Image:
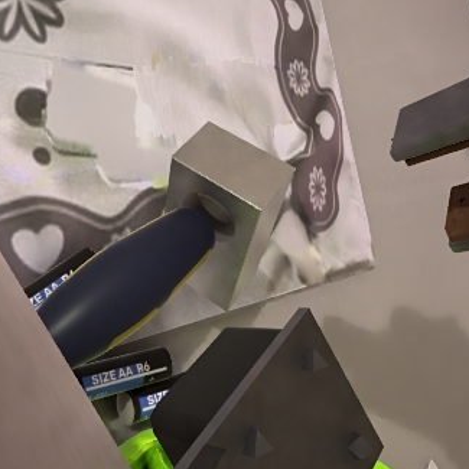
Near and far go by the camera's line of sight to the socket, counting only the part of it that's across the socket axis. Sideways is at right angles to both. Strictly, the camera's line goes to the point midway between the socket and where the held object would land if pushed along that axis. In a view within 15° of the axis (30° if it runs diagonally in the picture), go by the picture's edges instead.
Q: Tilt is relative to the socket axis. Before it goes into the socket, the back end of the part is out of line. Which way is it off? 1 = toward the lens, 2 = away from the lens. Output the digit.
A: 1
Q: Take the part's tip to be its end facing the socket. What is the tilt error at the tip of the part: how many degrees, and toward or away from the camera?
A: 2° away from the camera
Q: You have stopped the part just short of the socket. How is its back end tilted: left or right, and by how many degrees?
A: Left, 9°
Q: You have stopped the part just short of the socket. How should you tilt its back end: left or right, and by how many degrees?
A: Right, 9°
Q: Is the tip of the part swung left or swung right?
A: It's swung right.
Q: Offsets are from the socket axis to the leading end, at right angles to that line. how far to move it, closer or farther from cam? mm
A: closer, 5 mm
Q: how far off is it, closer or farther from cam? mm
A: farther, 5 mm
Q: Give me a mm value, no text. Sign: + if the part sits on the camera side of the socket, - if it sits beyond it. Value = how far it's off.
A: -5
